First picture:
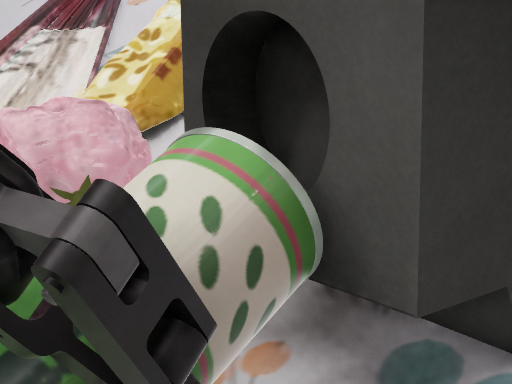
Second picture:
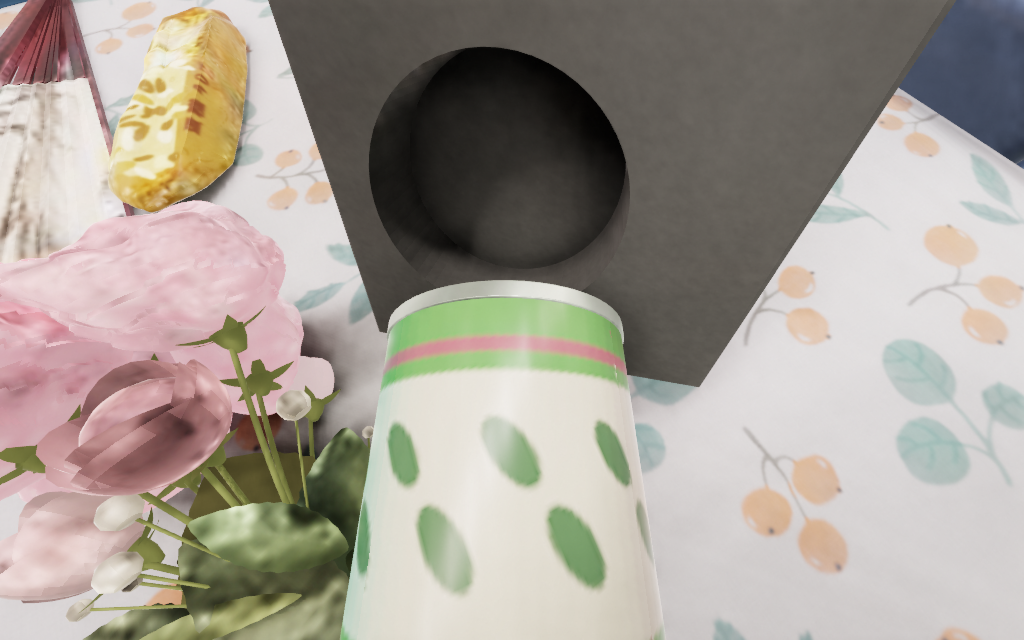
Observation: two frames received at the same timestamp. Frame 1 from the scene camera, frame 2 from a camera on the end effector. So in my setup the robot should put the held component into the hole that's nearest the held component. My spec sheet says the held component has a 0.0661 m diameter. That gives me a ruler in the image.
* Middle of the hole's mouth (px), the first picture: (261, 110)
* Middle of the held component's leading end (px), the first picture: (242, 208)
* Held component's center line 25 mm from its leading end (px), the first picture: (199, 251)
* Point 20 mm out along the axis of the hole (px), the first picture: (216, 117)
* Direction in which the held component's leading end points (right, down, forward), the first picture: [0.56, -0.56, 0.61]
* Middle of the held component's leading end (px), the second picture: (505, 338)
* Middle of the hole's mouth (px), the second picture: (493, 212)
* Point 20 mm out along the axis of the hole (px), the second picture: (471, 250)
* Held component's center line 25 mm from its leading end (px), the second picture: (505, 425)
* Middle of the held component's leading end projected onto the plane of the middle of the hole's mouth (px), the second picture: (516, 305)
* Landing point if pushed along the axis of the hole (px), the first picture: (276, 200)
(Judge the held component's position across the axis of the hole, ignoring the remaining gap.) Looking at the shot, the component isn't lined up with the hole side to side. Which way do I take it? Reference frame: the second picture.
Left
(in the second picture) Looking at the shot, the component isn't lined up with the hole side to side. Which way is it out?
Right
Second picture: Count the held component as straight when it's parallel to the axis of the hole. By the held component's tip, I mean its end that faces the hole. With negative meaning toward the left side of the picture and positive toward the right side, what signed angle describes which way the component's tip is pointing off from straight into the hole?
-18°
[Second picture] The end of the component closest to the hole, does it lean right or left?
It leans left.
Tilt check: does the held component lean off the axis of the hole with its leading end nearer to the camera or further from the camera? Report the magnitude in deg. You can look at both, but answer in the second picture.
Nearer, 18 deg
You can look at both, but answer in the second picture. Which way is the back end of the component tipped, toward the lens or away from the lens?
Away from the lens
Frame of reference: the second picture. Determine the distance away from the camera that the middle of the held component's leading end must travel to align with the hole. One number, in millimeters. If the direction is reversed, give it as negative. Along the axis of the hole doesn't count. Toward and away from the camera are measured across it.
-27.7
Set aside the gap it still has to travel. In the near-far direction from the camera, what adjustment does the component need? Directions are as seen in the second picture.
Move it nearer the camera.
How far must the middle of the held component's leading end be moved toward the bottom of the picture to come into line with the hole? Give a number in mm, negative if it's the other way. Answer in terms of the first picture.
-32.3
